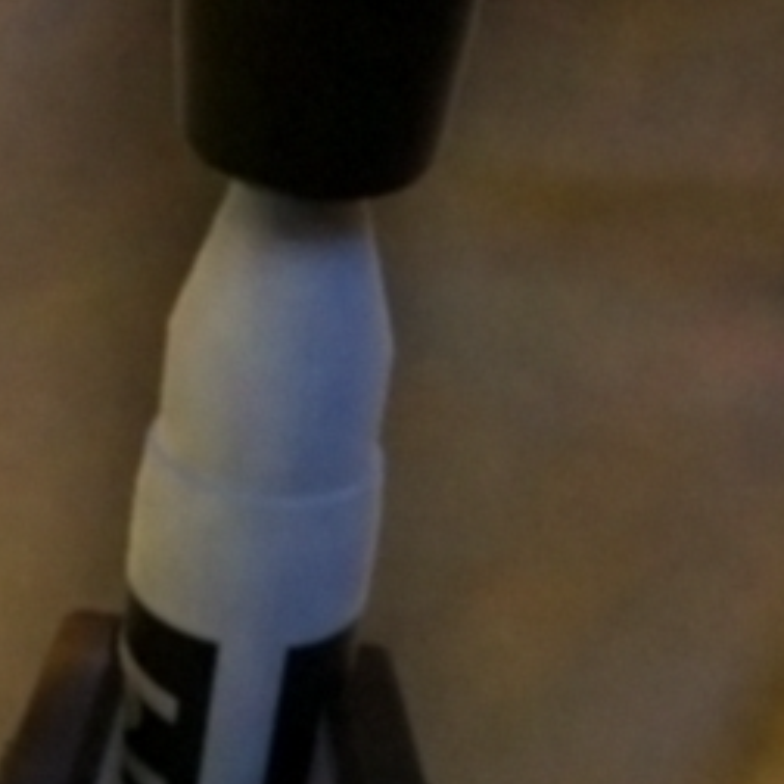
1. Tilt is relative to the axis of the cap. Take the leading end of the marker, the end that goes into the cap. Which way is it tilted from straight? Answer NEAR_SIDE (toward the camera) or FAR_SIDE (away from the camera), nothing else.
FAR_SIDE
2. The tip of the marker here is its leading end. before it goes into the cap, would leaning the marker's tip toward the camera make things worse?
no
